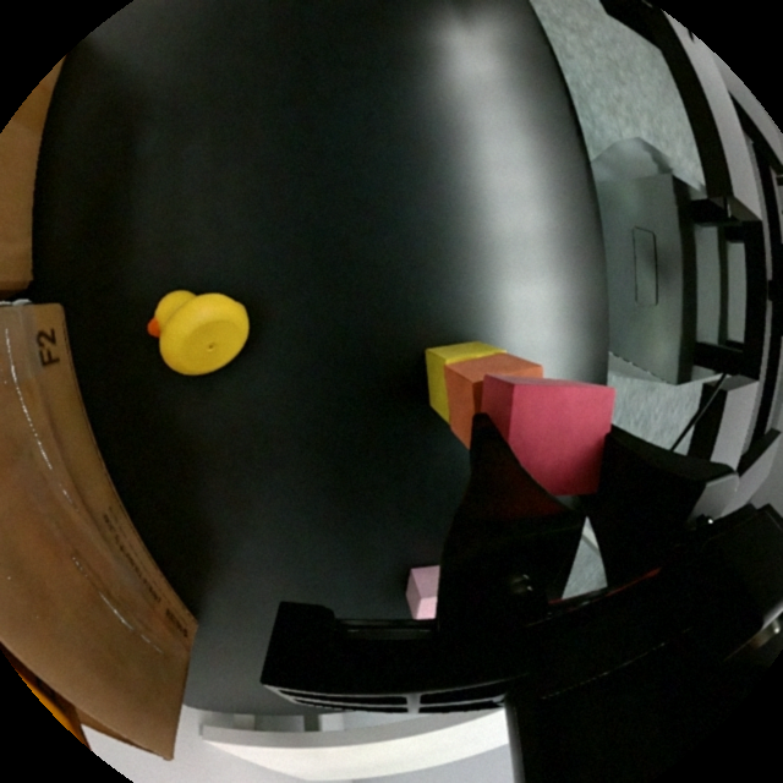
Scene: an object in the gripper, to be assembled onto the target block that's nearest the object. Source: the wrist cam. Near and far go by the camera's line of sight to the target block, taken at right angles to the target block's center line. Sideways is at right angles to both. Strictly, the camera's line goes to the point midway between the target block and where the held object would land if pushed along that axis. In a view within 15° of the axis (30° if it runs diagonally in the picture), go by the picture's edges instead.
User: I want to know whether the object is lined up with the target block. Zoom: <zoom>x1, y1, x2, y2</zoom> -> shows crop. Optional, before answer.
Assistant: <zoom>440, 320, 630, 510</zoom>
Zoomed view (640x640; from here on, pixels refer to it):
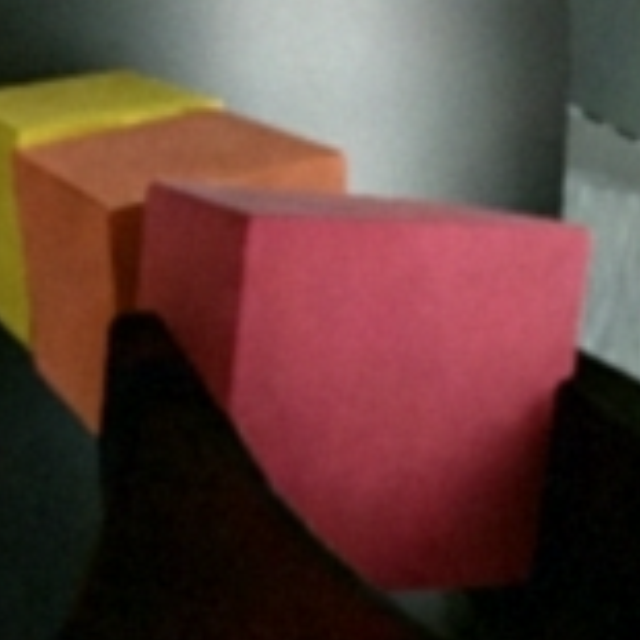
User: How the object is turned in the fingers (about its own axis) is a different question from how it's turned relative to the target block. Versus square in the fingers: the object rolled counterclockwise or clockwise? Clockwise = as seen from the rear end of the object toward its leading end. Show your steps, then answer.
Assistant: Across its leading end, its midline runs from [257, 474] to [291, 189]
Square in the fingers, that would run from [270, 473] to [278, 188]
So it's rolled about 6° clockwise
=> clockwise
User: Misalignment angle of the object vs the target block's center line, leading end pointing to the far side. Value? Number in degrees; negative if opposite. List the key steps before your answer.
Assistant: If it were straight, the object would be seen about 39° from end-on
It's seen about 25° from end-on
Its rear end leans 39 - 25 = 14° to the near side, so its leading end points to the far side
=> 14
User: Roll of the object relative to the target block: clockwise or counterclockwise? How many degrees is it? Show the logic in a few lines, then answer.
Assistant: Across its leading end, its midline runs from [257, 474] to [291, 189]
Matched to the target block, that would run from [288, 470] to [259, 191]
So it's rolled about 14° clockwise
=> clockwise, 14°
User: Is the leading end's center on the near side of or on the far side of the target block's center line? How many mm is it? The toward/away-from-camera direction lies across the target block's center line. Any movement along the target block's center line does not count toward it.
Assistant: far side, 0.5 mm
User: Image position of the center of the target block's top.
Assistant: [242, 313]
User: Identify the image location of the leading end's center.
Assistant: [276, 335]
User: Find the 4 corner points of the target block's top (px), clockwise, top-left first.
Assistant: [103, 207], [350, 148], [353, 401], [126, 476]
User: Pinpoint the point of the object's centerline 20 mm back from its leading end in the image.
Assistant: [344, 377]
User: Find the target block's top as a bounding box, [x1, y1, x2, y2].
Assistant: [103, 148, 353, 476]
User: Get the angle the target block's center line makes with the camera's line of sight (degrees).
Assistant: 37°
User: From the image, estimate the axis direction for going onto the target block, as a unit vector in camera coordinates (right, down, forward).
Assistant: [-0.18, -0.27, 0.95]
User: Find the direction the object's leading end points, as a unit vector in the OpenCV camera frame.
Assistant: [0.03, -0.13, 0.99]
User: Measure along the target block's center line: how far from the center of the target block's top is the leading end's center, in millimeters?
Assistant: 7.4 mm
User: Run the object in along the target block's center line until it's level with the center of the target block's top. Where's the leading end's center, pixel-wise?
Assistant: [245, 314]
